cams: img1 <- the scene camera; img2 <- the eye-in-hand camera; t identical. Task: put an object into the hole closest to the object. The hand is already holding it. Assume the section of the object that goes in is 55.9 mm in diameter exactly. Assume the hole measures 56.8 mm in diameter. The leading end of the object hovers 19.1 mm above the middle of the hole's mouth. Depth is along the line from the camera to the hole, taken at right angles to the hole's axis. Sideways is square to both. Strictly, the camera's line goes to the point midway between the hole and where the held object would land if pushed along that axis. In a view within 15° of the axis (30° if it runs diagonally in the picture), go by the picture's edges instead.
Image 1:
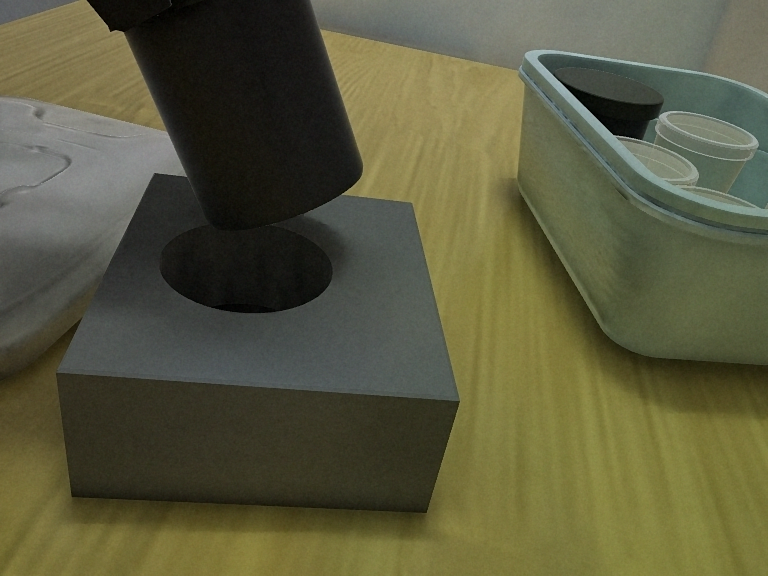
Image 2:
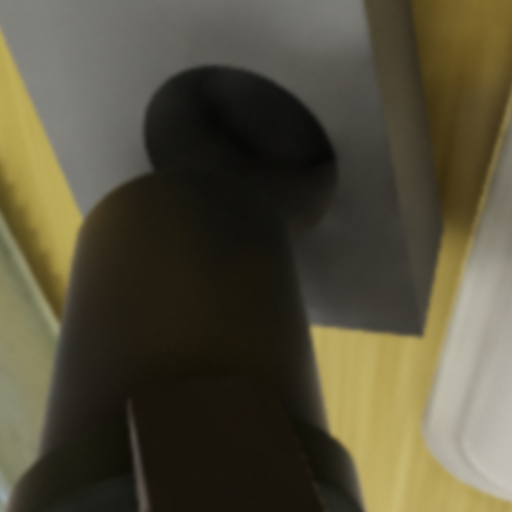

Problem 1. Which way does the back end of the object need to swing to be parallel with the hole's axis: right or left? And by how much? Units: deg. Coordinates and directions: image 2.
24 degrees left
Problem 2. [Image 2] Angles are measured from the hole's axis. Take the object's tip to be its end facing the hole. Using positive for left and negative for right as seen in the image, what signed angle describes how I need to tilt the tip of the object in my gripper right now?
-24°
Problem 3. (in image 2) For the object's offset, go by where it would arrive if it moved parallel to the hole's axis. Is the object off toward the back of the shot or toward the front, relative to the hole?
Toward the back
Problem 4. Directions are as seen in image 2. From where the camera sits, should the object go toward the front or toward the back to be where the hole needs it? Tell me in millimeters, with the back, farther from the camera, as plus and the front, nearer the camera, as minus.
-18 mm
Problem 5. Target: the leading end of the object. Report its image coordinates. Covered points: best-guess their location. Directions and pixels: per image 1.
[287, 196]
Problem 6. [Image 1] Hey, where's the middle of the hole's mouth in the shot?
[248, 263]
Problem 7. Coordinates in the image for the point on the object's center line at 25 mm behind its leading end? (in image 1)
[260, 125]
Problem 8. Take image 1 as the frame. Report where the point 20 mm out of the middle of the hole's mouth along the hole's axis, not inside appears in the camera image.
[251, 210]
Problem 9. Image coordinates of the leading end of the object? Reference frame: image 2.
[186, 245]
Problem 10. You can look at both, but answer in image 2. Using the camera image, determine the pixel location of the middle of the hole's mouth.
[236, 159]
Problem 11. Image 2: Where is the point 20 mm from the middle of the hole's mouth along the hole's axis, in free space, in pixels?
[205, 204]
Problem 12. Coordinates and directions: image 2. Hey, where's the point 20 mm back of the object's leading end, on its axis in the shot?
[186, 307]
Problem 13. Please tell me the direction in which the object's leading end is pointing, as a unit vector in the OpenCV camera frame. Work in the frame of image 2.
[-0.13, -0.53, 0.84]
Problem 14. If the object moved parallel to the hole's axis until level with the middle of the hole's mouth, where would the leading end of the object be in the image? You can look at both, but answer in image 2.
[215, 201]
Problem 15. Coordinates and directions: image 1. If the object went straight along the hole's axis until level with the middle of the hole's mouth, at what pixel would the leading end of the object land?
[282, 244]
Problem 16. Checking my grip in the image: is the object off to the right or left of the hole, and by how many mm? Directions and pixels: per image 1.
Right, 11 mm
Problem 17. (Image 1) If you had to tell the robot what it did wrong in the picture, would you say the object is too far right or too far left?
I'd say it's too far right.
